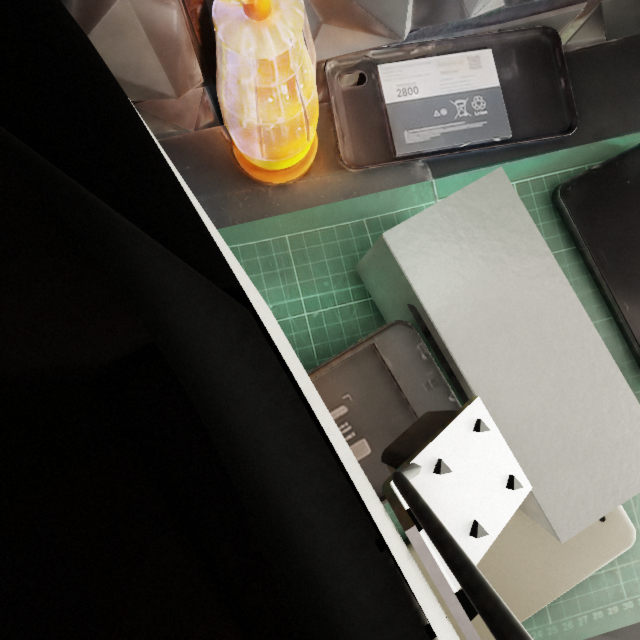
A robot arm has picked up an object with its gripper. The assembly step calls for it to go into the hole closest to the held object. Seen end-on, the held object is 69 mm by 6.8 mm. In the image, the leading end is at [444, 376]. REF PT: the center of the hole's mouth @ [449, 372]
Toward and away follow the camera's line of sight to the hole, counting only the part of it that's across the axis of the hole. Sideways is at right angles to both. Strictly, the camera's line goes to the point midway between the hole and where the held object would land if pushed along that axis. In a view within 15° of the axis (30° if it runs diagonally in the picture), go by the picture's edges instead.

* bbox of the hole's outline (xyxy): [407, 304, 492, 441]
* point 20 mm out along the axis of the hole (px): [411, 395]
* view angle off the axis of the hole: 73°
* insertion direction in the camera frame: [0.86, -0.50, 0.07]
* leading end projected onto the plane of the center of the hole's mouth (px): [447, 374]
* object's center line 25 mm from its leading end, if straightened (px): [398, 404]
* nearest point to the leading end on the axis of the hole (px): [446, 373]
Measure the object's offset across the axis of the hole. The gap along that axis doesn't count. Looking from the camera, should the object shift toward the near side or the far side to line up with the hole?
Near side
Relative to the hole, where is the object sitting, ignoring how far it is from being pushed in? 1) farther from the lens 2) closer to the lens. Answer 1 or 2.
1
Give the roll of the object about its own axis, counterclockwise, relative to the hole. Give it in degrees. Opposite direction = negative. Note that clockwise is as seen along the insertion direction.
1
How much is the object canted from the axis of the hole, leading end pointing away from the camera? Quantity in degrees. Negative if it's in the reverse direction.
0
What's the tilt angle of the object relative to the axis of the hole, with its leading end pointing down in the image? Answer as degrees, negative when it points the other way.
-1
